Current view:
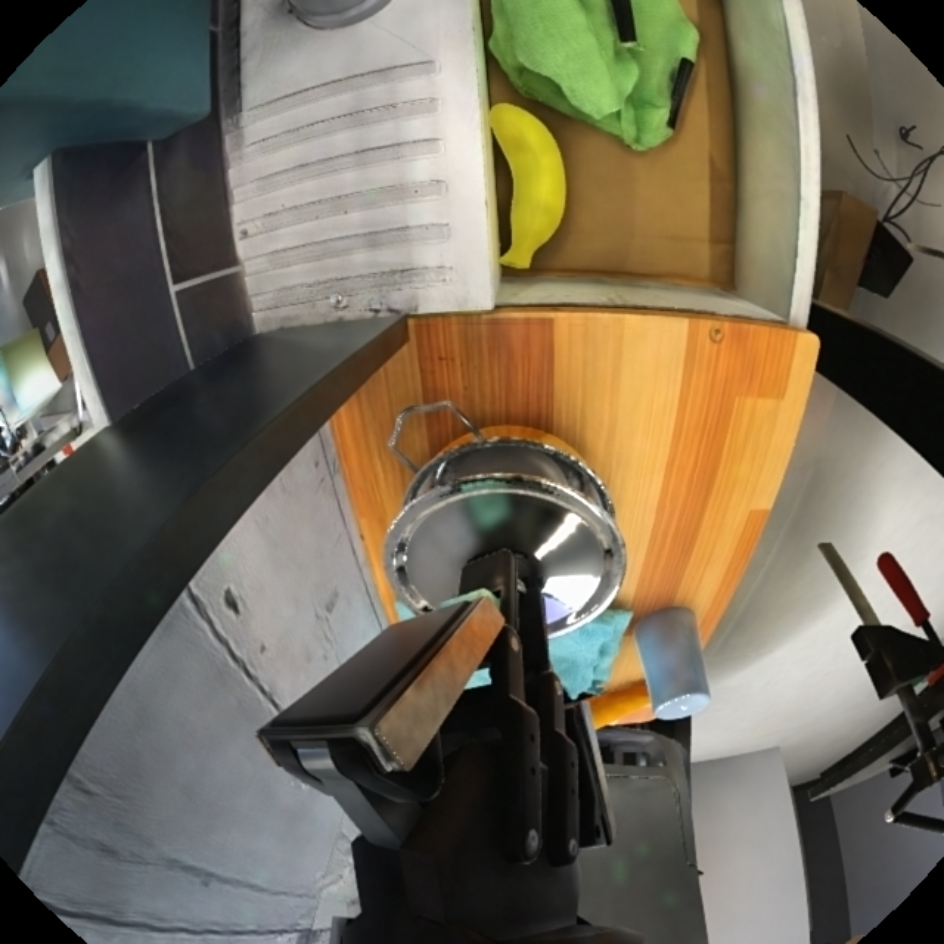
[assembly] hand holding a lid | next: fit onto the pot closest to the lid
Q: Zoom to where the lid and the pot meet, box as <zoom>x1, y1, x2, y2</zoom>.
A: <zoom>330, 300, 720, 690</zoom>
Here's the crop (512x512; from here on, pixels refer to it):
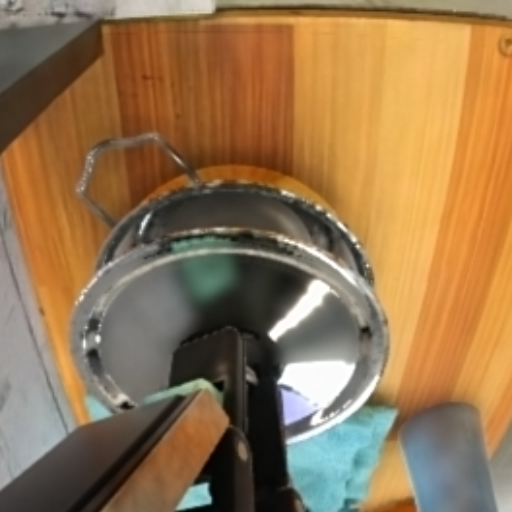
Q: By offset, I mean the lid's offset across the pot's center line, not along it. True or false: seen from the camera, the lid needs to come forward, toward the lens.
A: False
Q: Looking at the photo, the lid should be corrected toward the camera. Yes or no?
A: No
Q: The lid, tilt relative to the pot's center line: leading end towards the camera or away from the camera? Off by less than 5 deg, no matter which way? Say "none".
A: none
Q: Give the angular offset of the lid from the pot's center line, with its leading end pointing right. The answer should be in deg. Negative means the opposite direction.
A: -1
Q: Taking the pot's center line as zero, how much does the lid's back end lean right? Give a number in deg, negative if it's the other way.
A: +1
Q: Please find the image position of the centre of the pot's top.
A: (232, 308)
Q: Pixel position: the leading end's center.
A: (228, 356)
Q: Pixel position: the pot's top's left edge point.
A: (92, 297)
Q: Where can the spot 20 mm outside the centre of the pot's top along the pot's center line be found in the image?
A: (230, 349)
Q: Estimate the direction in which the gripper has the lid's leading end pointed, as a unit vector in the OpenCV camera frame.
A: [0.09, -0.55, 0.83]
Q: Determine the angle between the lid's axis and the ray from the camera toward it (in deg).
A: 47 deg
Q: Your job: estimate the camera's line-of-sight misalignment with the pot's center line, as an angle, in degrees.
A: 42 deg
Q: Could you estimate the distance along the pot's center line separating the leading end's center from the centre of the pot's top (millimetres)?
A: 25.6 mm
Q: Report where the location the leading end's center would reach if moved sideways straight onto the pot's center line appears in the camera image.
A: (229, 362)
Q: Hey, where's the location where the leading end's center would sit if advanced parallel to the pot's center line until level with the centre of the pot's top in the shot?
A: (232, 302)
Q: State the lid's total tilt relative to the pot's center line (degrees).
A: 1 deg
